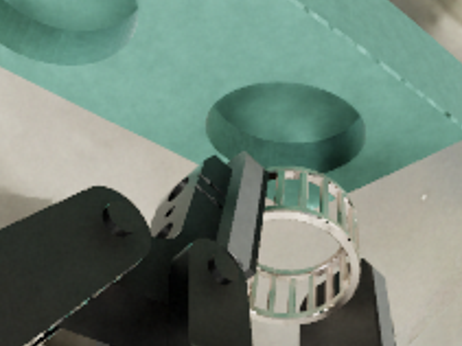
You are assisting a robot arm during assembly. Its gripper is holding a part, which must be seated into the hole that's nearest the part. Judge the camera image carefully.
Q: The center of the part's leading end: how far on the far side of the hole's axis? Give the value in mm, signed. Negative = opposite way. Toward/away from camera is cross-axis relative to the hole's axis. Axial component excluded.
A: 13
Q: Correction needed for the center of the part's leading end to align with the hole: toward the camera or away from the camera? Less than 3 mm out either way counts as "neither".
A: toward
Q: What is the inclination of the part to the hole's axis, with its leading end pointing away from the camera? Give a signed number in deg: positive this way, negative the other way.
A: 27
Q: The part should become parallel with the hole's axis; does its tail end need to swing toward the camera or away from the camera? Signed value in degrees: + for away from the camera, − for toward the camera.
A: 27
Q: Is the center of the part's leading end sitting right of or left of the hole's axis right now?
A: right
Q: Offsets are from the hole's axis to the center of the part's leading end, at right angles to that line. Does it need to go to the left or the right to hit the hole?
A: left
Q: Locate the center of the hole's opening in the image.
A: [285, 134]
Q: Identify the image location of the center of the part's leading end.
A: [288, 224]
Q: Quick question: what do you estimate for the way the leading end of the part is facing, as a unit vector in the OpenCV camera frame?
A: [0.07, -0.51, 0.85]
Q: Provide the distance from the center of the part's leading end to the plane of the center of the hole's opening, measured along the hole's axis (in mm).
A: 17 mm
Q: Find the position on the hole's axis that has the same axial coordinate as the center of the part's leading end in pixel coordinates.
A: [280, 196]
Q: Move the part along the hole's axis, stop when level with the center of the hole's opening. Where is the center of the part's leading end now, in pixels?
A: [292, 165]
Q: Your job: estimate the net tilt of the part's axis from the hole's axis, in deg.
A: 27 degrees
